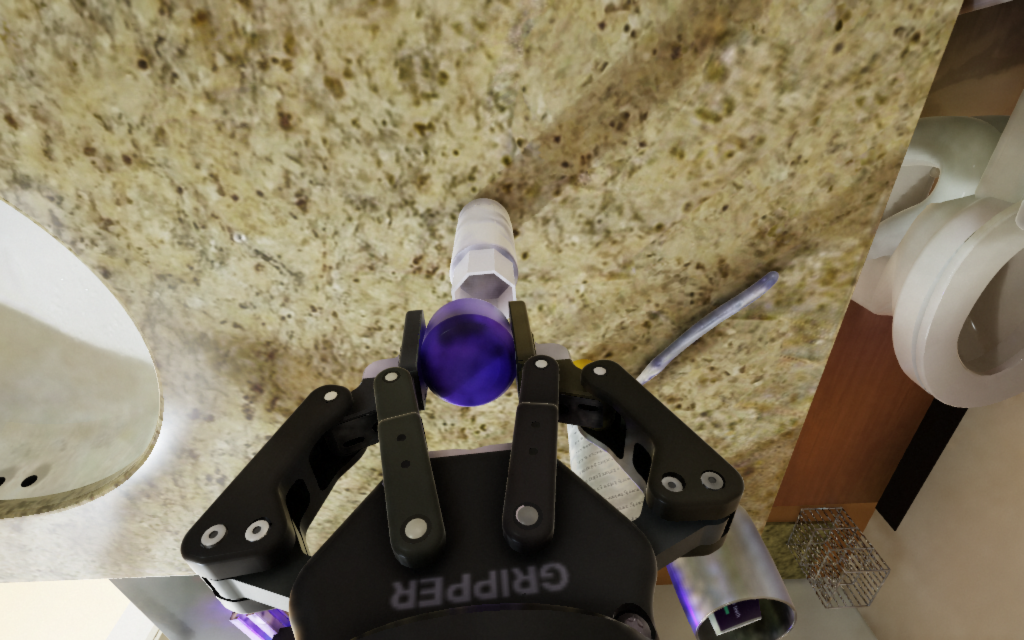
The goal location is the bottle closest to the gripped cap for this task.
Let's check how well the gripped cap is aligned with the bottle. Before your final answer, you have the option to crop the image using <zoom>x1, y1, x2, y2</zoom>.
<zoom>350, 250, 540, 440</zoom>
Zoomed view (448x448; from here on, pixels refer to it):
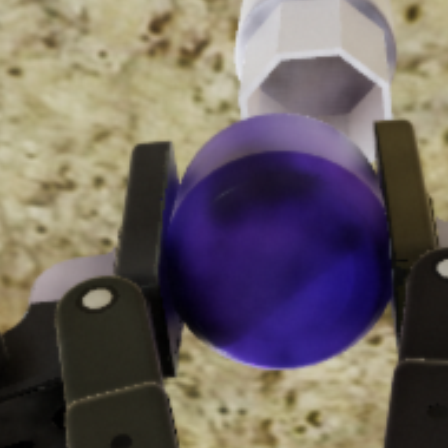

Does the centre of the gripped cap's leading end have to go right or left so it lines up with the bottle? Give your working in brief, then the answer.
Leading end at [280, 209], bottle at [316, 118]
Gap along the axis ≈ 25.8 mm
Pushed straight on, it lands at [285, 140]
Its miss has a component of 30.5 px left
Scale that way ≈ 5.11 px/mm
Offset = 30.5 / 5.11 = 6.0 mm
Answer: right

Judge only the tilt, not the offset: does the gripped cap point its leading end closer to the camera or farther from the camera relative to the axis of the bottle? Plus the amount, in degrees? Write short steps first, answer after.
Leading end at [280, 209]
30 mm back along its center line: [276, 271]
If it were straight, that would be at [273, 311]
The difference has a component of 37.4 px closer to the camera
At about 5.32 px/mm, that's 37.4 / 5.32 = 7.0 mm
Its back end leans asin(7.0 / 30) = 13° that way, so its leading end points farther from the camera
Answer: 13° farther

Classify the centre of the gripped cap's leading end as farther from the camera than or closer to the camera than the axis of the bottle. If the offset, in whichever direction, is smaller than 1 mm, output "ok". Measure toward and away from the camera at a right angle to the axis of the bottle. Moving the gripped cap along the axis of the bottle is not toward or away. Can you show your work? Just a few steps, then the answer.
Leading end at [280, 209], bottle at [316, 118]
Gap along the axis ≈ 25.8 mm
Pushed straight on, it lands at [285, 140]
Its miss has a component of 23.6 px farther from the camera
Scale that way ≈ 4.51 px/mm
Offset = 23.6 / 4.51 = 5.2 mm
Answer: farther
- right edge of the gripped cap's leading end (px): [382, 213]
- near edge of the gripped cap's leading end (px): [284, 110]
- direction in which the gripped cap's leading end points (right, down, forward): [-0.06, -0.28, 0.96]
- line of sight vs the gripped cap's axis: 18°
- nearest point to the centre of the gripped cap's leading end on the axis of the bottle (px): [315, 185]
